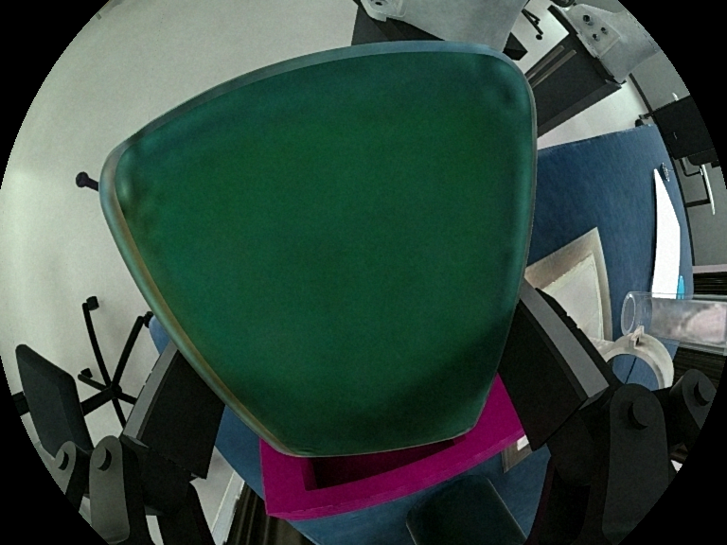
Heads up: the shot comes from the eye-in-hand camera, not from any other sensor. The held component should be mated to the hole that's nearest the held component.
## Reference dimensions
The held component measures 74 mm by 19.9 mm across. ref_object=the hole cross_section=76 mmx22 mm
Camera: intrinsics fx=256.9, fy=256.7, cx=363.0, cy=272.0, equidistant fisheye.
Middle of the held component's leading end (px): (374, 430)
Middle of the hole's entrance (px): (380, 450)
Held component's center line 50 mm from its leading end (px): (347, 352)
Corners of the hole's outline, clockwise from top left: (298, 450), (446, 403), (466, 439), (305, 491)
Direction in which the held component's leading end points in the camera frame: [0.16, 0.84, 0.52]
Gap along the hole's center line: 21 mm
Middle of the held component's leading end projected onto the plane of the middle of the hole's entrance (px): (379, 446)
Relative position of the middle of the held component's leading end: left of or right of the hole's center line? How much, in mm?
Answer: 0 mm
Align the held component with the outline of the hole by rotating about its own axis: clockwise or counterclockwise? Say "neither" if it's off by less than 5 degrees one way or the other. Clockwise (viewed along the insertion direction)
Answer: Counterclockwise
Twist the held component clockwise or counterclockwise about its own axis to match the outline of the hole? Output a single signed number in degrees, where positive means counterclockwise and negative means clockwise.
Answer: 12
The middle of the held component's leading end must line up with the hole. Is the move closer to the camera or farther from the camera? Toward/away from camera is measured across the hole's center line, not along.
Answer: Closer
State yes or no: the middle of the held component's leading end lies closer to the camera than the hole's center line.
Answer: No
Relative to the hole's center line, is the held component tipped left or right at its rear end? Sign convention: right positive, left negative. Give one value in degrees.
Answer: -1
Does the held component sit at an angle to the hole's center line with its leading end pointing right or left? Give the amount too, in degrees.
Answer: Right, 1 degree
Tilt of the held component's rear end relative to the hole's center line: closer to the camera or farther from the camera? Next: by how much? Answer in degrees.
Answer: Farther, 1 degree
